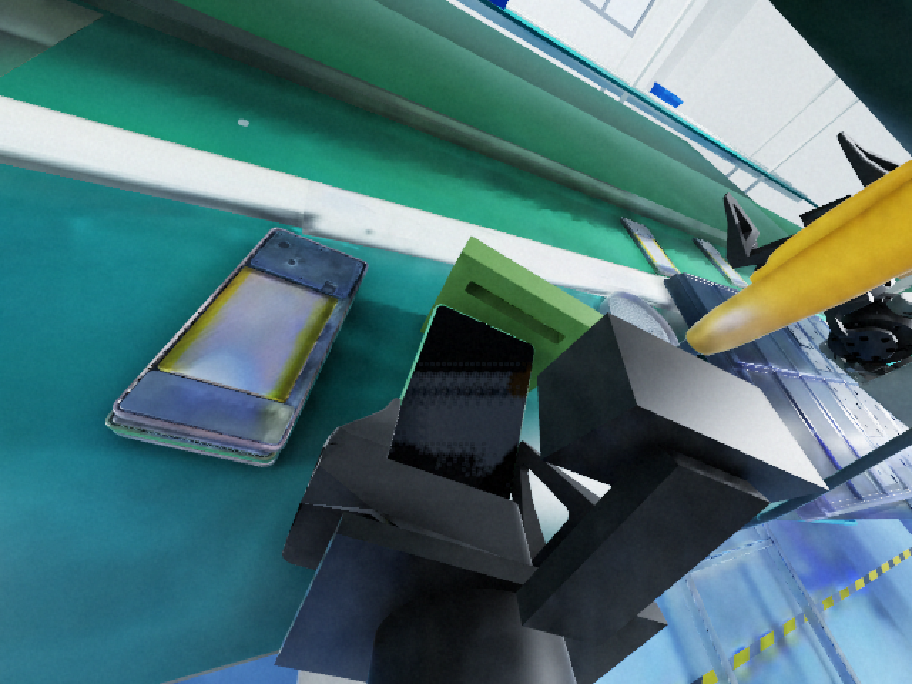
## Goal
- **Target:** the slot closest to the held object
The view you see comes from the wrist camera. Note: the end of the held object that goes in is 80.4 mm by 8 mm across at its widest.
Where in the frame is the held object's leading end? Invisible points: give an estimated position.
(486, 325)
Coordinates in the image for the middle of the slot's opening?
(515, 313)
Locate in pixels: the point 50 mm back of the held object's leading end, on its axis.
(469, 389)
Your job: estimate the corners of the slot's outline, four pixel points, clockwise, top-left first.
(470, 280), (566, 336), (557, 344), (464, 290)
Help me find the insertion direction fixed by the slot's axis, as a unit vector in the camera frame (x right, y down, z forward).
[0.32, -0.69, 0.65]
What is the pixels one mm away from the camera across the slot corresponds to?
1.0
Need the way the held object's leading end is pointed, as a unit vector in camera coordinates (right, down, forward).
[0.27, -0.85, 0.46]
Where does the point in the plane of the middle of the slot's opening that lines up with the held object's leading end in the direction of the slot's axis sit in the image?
(492, 309)
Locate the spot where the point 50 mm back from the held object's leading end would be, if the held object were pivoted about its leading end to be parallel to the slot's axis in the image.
(466, 378)
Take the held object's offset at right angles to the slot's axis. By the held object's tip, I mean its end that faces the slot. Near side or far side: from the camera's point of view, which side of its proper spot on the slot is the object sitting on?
Far side
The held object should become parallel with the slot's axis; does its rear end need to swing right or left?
Left
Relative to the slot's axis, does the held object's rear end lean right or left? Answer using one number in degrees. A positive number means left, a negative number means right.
-4
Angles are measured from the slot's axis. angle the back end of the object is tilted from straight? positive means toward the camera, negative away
-14°
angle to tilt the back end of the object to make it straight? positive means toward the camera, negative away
+14°
